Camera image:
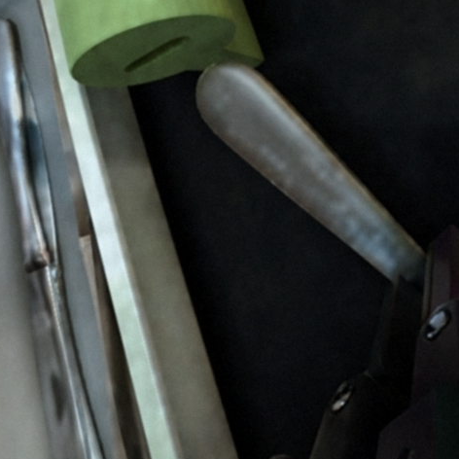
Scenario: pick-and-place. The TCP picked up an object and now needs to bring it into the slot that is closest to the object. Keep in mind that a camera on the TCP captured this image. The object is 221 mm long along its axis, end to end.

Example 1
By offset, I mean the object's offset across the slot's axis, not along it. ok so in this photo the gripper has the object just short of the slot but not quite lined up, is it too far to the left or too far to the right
too far to the right
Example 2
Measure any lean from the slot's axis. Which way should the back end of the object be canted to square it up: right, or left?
It should be canted left.
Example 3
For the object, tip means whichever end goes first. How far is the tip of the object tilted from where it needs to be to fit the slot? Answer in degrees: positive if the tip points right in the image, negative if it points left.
-27°
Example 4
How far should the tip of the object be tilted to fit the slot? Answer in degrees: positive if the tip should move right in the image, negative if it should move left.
+27°
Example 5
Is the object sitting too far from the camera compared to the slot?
Yes
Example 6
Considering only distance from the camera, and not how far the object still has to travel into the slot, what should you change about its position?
Move it closer to the camera
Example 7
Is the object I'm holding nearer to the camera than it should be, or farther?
It's farther than it should be.
